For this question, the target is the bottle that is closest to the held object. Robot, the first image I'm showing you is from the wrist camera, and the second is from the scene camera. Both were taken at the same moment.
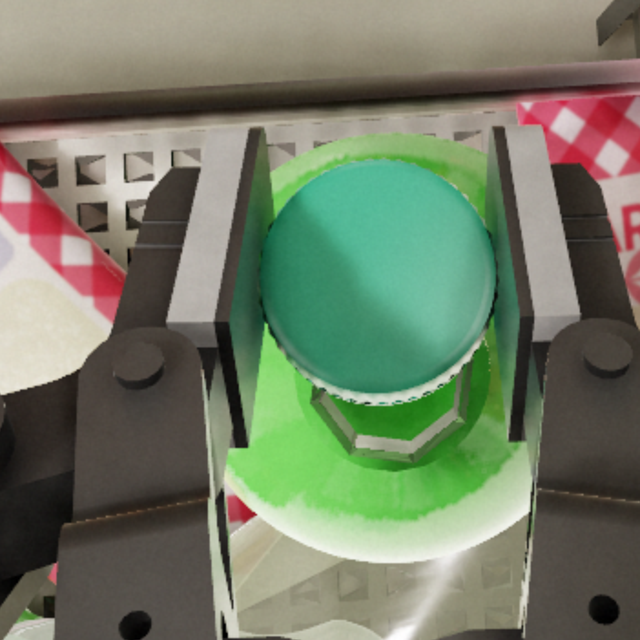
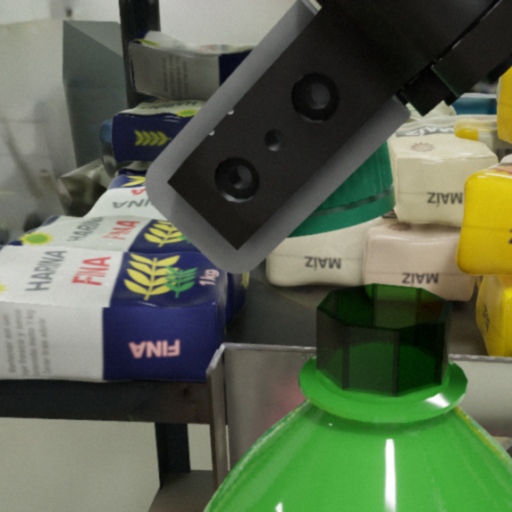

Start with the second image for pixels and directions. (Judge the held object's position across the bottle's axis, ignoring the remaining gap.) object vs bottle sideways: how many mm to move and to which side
14.3 mm, right
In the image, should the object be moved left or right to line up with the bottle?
Right
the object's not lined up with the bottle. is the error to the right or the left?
to the left
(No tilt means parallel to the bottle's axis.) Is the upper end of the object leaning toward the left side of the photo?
Yes
